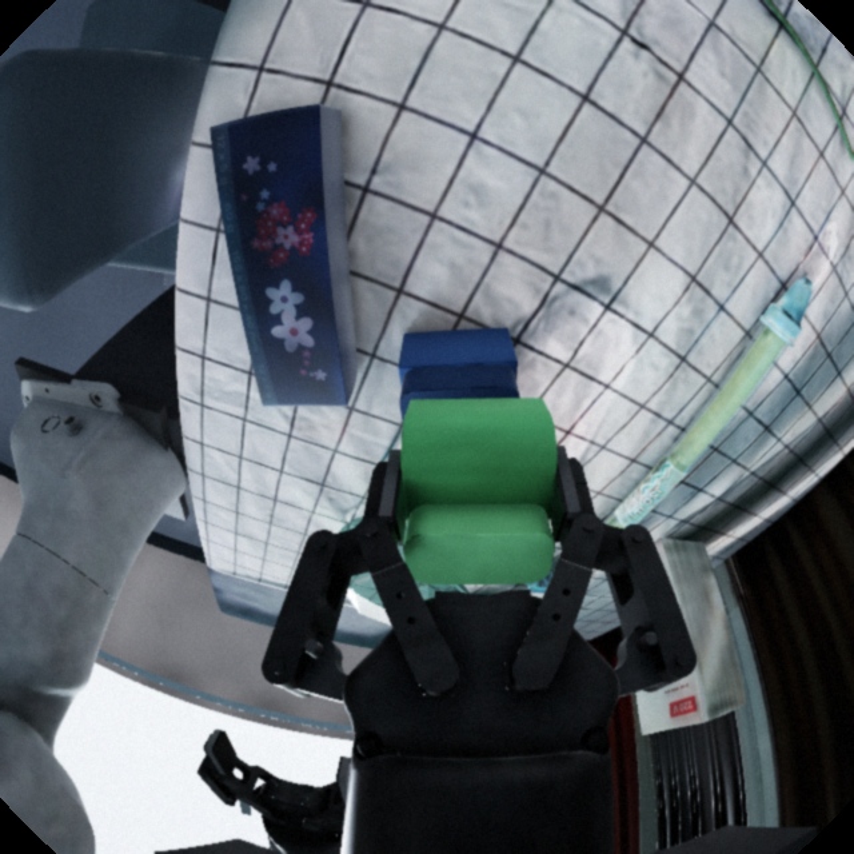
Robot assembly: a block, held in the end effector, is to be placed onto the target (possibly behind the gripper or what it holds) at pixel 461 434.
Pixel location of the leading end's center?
(476, 457)
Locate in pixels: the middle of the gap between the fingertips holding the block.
(477, 463)
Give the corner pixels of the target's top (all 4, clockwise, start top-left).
(396, 391), (522, 385), (514, 469), (411, 473)
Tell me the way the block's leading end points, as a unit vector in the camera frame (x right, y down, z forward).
[0.08, -0.42, 0.91]
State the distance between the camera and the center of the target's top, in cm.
20.4 cm
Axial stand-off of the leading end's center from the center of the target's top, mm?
16 mm
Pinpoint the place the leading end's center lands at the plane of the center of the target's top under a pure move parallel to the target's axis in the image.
(474, 435)
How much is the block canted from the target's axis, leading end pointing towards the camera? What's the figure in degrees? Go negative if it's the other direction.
-17.9
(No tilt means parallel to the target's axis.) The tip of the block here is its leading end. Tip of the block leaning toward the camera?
No
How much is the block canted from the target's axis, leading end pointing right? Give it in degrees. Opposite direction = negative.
+1.0
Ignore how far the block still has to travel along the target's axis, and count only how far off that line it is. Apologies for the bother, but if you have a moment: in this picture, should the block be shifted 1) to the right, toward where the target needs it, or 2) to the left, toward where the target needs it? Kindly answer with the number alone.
2
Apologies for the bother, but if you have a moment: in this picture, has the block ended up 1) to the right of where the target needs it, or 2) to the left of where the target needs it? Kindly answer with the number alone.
1
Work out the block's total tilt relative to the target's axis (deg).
18.0
